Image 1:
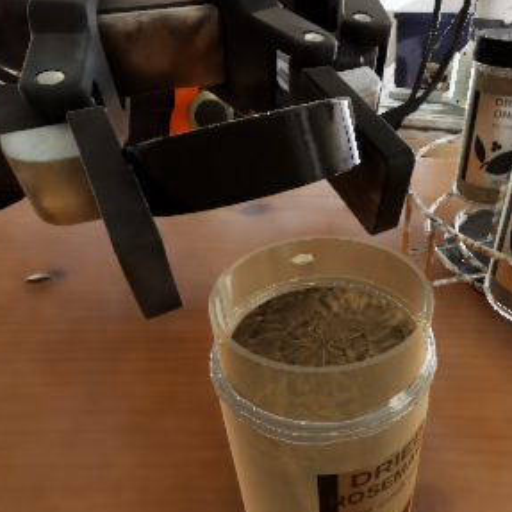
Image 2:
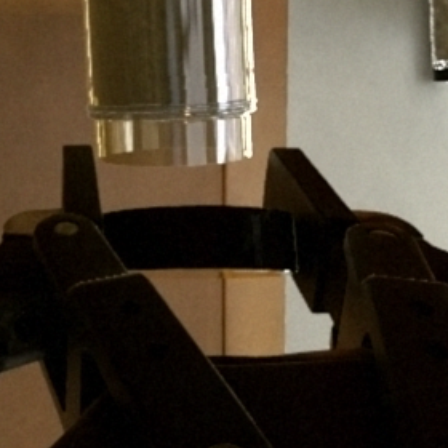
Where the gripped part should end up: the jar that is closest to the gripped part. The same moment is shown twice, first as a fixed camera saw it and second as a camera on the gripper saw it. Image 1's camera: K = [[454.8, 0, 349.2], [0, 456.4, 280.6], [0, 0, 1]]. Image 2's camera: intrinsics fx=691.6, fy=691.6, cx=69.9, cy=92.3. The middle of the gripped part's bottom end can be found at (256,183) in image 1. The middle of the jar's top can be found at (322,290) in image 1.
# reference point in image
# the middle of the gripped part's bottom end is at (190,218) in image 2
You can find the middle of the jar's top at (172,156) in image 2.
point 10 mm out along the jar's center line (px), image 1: (321,243)
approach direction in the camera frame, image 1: [-0.01, 0.82, 0.58]
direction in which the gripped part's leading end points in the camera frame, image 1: [0.21, 0.91, 0.35]
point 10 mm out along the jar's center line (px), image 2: (174,193)
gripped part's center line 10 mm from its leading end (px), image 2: (192,264)
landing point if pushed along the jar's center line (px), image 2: (187,169)
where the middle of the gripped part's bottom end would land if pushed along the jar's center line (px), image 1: (261,231)

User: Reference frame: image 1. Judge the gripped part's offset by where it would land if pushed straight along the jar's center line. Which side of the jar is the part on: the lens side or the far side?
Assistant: the far side

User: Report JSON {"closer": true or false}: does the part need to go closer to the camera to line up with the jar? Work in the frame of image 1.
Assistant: {"closer": true}

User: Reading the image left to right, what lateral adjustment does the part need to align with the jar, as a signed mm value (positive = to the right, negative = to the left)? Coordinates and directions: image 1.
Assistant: +11.0 mm

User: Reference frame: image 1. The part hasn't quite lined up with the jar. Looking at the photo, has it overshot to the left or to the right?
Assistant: It has overshot to the left.

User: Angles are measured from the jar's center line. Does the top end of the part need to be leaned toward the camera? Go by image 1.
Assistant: Yes

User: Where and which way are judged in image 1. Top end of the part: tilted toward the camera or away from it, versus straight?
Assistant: Away

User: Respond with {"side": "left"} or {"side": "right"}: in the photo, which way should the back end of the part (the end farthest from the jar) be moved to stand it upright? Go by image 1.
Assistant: {"side": "right"}

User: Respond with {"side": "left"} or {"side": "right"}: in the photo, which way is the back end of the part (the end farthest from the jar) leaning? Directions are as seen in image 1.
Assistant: {"side": "left"}
